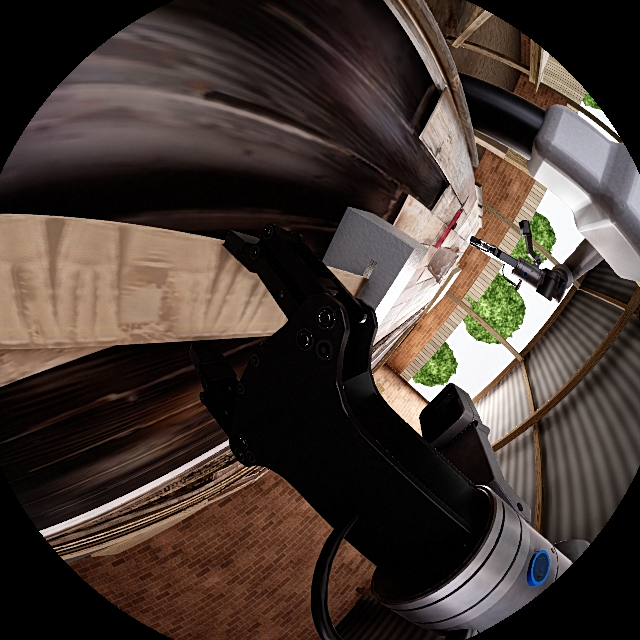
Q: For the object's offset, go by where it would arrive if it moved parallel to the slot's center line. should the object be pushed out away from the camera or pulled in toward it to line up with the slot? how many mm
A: pulled in toward the camera, 6.9 mm
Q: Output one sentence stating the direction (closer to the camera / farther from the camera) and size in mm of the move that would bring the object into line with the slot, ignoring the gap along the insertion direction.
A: Move it 6.9 mm closer to the camera.
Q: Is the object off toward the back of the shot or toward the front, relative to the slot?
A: Toward the back
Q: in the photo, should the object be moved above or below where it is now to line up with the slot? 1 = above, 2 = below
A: 1
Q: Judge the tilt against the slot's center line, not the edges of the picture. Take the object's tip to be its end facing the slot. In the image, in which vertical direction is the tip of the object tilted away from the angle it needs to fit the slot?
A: Down
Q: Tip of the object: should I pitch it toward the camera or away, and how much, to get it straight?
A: Toward, 4°
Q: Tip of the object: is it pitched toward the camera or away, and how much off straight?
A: Away, 4°
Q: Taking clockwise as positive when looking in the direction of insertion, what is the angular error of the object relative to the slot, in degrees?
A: -3°
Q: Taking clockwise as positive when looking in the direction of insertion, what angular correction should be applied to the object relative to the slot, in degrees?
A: 3°
